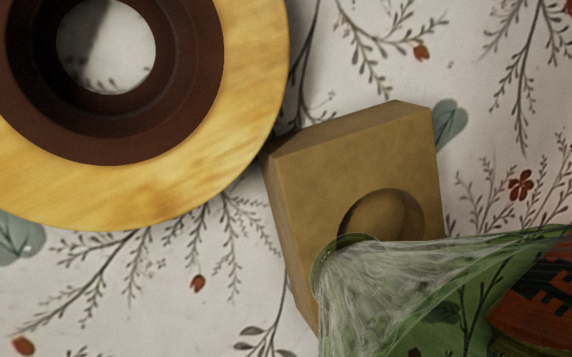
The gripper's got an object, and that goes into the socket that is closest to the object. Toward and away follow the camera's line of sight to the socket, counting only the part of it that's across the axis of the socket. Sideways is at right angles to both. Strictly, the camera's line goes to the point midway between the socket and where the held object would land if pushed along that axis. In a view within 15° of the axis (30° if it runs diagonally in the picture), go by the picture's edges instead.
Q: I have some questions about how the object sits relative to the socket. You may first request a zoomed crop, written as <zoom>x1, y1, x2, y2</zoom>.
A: <zoom>170, 37, 490, 357</zoom>
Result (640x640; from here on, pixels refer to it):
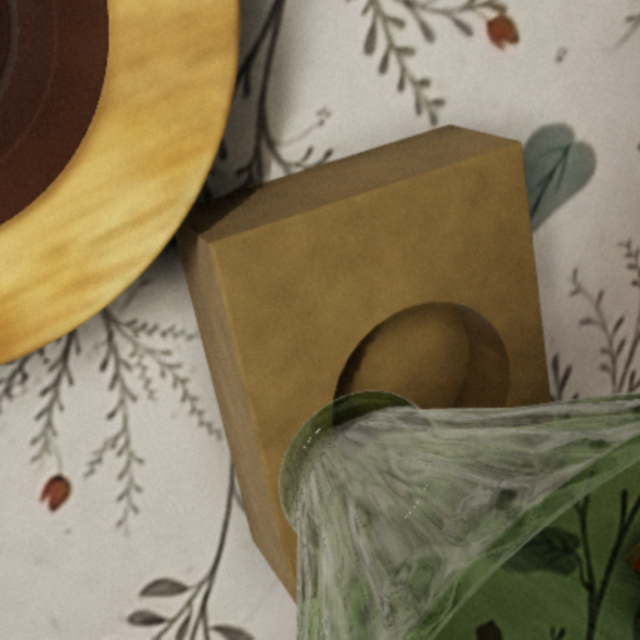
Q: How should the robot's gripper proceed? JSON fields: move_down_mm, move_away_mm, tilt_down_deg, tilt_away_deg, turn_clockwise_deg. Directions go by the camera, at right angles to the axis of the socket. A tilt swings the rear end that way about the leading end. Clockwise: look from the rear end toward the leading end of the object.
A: {"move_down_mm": -17.2, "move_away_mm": 4.8, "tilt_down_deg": 0, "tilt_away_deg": 0, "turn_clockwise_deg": 0}
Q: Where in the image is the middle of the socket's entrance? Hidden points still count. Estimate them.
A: [423, 397]
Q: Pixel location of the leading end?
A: [357, 469]
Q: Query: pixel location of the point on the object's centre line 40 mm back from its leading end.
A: [489, 601]
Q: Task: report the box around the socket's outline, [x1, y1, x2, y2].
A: [332, 301, 509, 488]
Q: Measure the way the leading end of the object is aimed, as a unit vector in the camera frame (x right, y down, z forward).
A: [-0.33, -0.27, 0.91]
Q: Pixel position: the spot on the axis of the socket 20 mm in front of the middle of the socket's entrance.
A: [486, 445]
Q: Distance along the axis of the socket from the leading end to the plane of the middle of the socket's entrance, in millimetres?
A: 5.3 mm
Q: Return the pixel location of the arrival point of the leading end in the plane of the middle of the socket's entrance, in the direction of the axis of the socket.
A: [344, 456]
